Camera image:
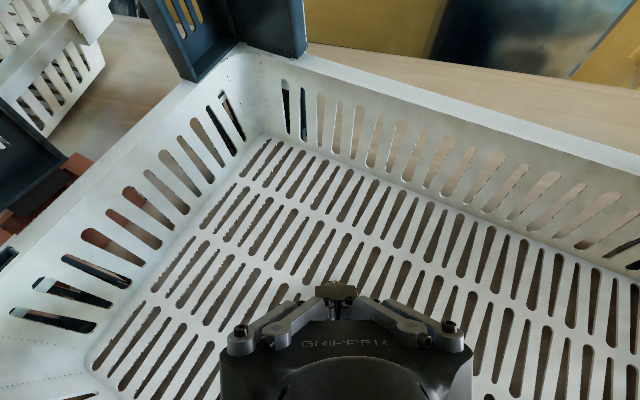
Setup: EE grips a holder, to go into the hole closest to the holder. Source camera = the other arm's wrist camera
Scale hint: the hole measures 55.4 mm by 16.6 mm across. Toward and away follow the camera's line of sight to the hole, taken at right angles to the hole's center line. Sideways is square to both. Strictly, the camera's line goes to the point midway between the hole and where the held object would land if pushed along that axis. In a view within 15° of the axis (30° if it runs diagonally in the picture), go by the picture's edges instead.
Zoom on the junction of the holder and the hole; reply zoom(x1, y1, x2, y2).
zoom(0, 130, 150, 280)
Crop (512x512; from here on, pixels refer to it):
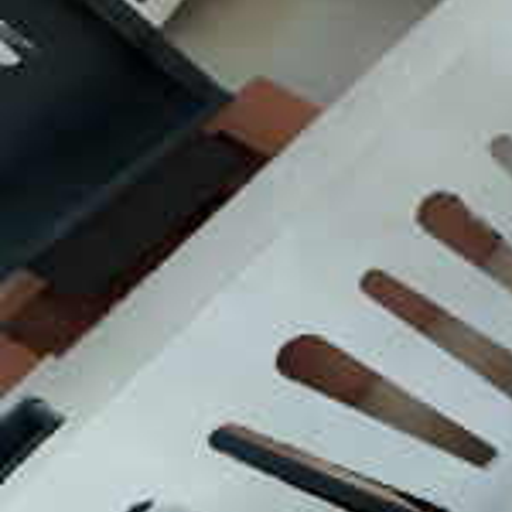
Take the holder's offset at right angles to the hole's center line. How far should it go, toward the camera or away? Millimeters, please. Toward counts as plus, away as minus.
-4.1 mm
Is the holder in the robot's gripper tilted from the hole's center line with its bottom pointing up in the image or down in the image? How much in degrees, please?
Down, 2.5°
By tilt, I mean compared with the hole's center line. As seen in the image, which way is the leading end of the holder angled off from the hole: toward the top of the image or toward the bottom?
bottom
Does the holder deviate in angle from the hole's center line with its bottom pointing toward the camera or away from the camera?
Away
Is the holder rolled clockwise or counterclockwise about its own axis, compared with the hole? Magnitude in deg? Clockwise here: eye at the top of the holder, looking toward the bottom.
Clockwise, 2.0°
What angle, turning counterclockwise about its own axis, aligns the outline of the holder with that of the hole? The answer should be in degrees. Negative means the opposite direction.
2.0
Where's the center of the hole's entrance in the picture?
(139, 239)
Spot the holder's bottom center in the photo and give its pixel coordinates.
(154, 221)
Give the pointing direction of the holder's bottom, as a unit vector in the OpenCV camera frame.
[-0.07, 0.48, 0.87]
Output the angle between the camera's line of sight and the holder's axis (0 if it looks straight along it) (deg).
46.5°
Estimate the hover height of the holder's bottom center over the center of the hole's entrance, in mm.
4.1 mm
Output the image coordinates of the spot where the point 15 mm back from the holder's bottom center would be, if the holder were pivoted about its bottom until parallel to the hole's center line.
(92, 183)
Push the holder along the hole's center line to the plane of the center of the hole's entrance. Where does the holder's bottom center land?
(170, 231)
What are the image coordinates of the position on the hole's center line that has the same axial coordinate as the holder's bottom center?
(123, 230)
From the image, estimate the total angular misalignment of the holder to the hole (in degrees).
5.1°
